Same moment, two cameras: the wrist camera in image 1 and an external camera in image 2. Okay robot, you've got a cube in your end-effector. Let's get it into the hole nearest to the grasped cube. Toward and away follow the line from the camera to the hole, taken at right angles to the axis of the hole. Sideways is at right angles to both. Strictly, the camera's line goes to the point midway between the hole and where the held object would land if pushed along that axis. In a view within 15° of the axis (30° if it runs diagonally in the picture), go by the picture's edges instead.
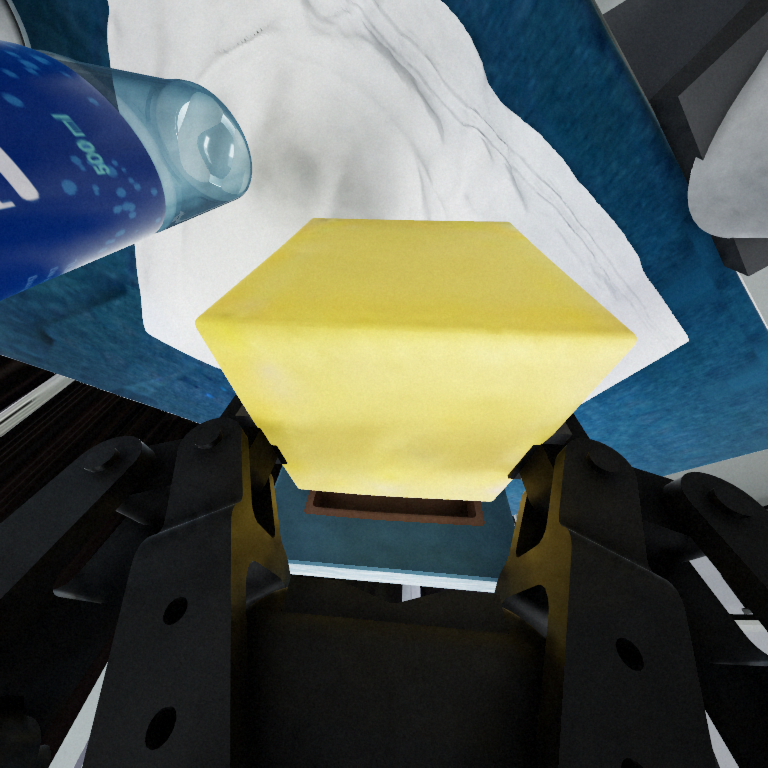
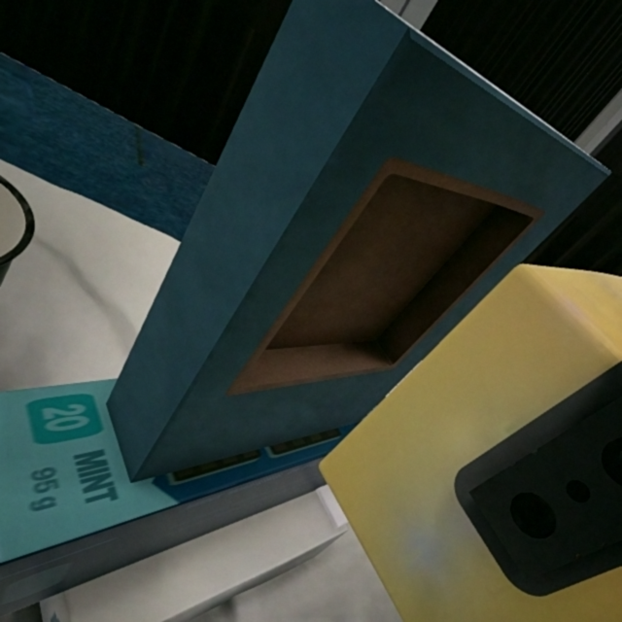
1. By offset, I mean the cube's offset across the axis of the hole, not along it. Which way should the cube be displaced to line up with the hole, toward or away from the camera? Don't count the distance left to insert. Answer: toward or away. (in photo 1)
away

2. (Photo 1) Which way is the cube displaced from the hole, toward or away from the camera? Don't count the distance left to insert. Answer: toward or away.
toward
